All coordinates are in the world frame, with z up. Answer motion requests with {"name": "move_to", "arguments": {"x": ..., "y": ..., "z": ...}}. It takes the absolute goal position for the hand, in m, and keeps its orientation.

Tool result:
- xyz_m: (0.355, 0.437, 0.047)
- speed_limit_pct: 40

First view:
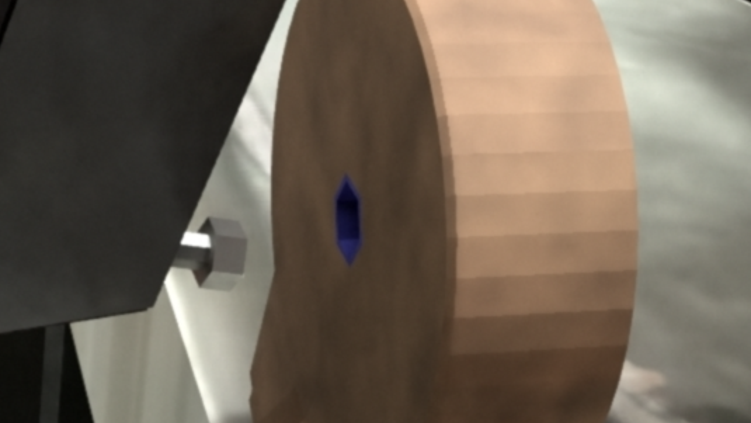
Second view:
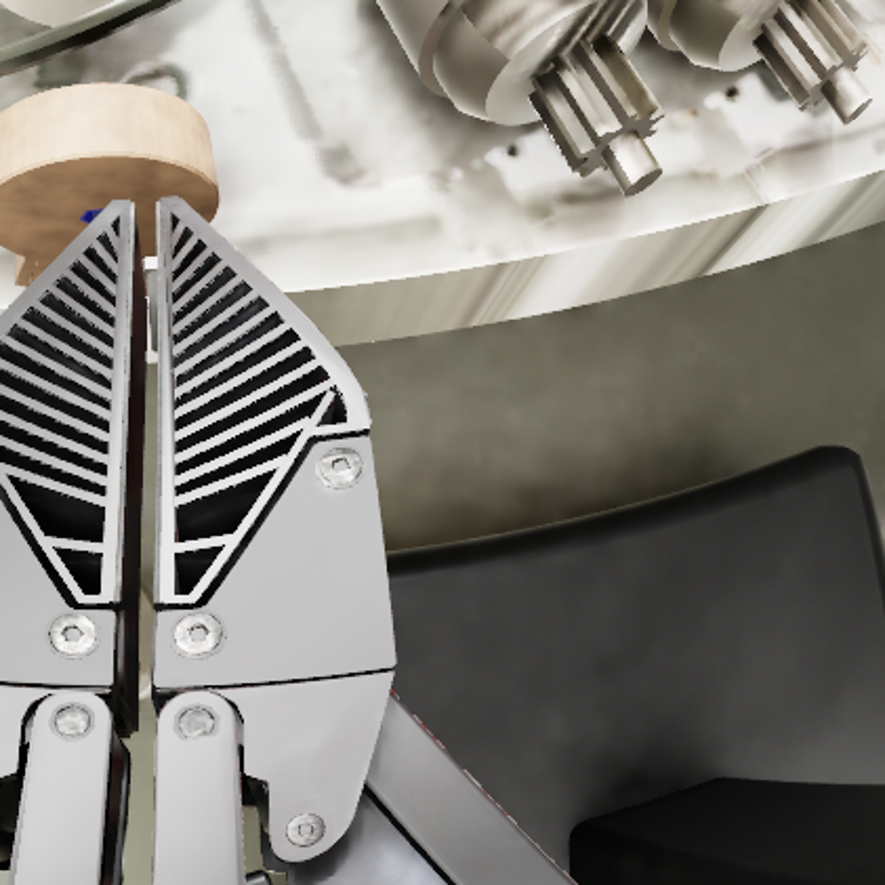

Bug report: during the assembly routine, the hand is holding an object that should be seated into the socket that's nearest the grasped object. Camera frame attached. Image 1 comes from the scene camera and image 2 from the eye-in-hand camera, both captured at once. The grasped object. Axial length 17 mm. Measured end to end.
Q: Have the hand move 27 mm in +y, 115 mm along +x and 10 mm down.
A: {"name": "move_to", "arguments": {"x": 0.470, "y": 0.464, "z": 0.037}}
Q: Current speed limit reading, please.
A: 40%
